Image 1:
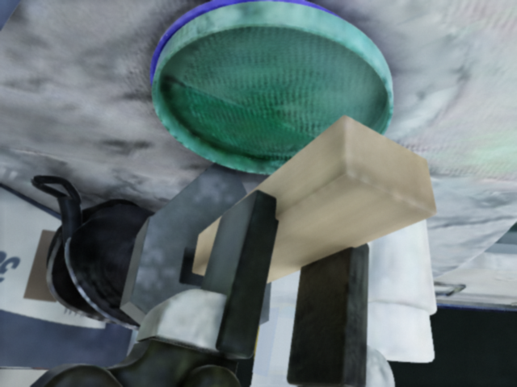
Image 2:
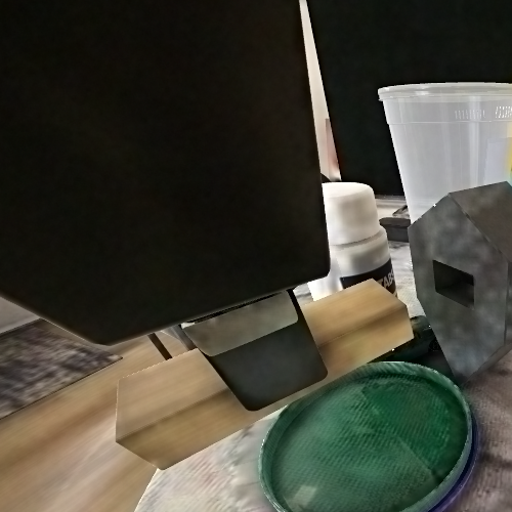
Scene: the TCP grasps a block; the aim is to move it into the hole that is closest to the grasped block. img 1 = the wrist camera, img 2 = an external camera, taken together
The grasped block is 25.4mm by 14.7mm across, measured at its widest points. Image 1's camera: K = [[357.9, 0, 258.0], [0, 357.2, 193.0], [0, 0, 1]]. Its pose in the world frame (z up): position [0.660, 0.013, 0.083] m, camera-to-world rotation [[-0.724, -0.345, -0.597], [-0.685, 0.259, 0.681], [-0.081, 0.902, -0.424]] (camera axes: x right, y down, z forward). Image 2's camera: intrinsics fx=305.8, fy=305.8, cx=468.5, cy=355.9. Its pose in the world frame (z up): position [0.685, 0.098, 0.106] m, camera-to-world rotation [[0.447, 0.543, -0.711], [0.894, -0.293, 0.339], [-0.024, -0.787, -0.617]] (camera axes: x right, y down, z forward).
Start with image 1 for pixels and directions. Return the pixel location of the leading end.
(226, 261)
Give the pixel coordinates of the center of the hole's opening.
(210, 269)
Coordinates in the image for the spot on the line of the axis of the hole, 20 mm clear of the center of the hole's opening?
(227, 261)
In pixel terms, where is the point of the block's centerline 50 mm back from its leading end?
(311, 212)
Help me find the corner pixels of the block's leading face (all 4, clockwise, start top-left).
(198, 234), (258, 252), (254, 289), (191, 273)
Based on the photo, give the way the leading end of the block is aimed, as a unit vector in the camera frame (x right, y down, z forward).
[-0.51, 0.41, 0.76]
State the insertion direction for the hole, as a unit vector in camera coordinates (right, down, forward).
[-0.44, 0.35, 0.83]
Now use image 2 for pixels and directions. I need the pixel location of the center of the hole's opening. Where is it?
(452, 284)
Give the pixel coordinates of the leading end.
(393, 307)
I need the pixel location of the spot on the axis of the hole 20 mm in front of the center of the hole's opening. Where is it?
(416, 299)
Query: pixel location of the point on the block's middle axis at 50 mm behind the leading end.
(247, 374)
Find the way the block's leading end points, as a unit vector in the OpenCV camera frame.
[0.77, -0.47, 0.43]
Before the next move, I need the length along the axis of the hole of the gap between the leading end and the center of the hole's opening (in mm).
33.5 mm
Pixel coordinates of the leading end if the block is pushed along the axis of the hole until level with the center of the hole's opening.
(460, 279)
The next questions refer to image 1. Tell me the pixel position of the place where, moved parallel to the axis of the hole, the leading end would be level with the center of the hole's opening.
(198, 276)
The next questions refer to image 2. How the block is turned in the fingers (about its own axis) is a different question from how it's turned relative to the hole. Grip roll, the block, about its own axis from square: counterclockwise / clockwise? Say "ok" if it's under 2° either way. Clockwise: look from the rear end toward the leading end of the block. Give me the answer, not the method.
counterclockwise
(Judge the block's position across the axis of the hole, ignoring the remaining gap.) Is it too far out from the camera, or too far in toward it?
Too far in toward the camera, 6.3 mm.
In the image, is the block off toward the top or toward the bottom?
Top
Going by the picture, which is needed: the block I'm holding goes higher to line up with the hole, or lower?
lower
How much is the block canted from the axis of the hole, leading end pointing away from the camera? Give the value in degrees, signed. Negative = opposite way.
-6
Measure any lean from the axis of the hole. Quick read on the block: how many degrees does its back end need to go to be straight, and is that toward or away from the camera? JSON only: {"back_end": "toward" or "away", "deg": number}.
{"back_end": "toward", "deg": 6}
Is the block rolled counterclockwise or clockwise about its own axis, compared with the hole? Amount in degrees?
clockwise, 3°
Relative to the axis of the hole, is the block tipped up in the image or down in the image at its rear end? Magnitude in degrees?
down, 2°
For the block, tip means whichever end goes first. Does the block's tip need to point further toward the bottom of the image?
Yes
